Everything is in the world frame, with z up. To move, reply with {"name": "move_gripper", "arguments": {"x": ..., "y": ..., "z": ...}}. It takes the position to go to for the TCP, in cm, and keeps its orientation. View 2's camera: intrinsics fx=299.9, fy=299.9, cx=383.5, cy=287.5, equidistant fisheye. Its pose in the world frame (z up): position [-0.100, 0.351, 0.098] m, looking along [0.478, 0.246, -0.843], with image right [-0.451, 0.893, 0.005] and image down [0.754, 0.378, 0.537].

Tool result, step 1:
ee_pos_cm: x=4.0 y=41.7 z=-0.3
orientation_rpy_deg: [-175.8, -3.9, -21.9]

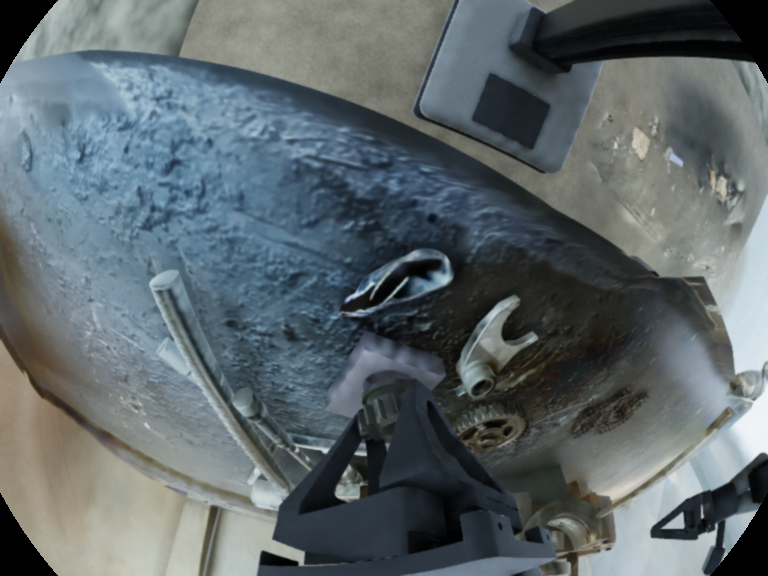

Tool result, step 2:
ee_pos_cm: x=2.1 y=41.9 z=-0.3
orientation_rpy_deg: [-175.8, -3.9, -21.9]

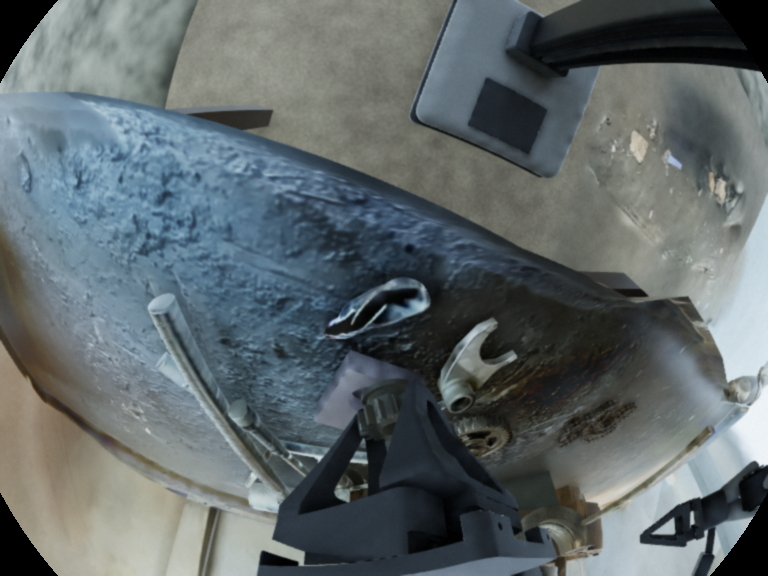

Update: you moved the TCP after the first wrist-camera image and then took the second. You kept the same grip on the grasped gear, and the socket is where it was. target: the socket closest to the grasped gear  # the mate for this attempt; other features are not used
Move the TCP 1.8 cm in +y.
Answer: {"name": "move_gripper", "arguments": {"x": 2.1, "y": 43.7, "z": -0.3}}
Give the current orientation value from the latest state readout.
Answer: [-175.8, -3.9, -21.9]
